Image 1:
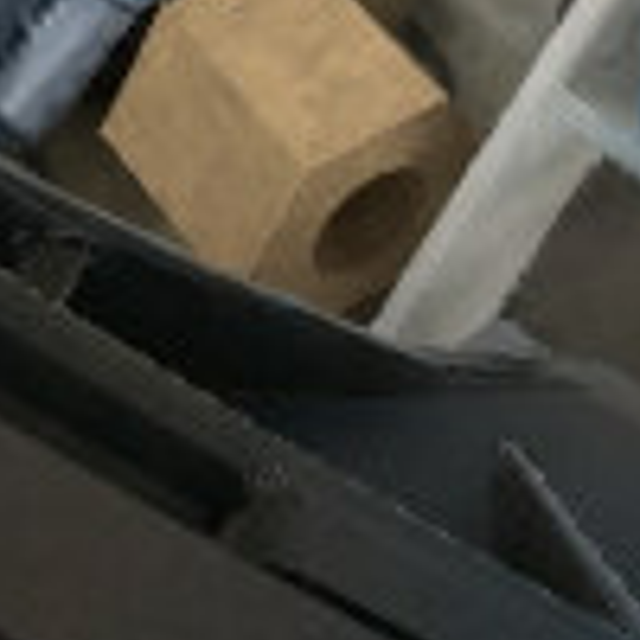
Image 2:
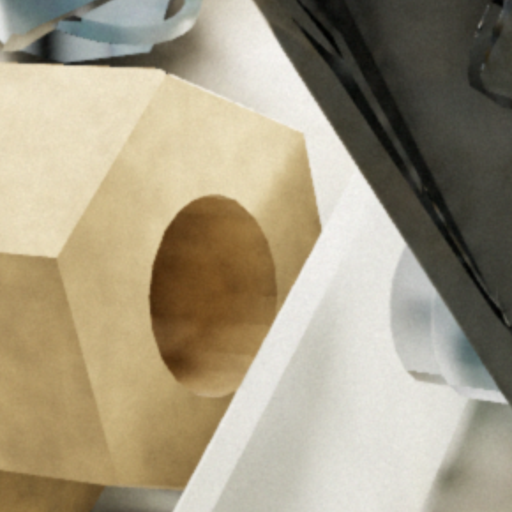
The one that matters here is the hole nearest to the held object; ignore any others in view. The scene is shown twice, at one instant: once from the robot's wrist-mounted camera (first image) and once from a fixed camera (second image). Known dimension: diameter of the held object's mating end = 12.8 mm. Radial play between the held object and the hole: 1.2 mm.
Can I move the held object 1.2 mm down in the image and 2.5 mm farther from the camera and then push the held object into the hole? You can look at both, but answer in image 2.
Yes. It's already straight, so go ahead.
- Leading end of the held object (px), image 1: [468, 360]
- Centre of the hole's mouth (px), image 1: [369, 221]
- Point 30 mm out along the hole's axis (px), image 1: [551, 423]
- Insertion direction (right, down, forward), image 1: [-0.65, -0.65, 0.38]
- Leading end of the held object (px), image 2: [429, 300]
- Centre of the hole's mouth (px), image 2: [216, 297]
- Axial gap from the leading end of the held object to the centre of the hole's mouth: 19.9 mm
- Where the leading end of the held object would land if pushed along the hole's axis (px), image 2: [196, 279]
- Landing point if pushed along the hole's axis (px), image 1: [350, 227]
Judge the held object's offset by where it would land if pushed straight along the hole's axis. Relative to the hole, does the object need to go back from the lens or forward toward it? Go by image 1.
Back from the lens, 2.0 mm.
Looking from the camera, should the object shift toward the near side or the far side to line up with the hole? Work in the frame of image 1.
Far side
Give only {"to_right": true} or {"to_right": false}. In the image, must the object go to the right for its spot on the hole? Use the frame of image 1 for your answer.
{"to_right": true}
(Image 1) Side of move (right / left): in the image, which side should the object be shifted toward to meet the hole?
Right
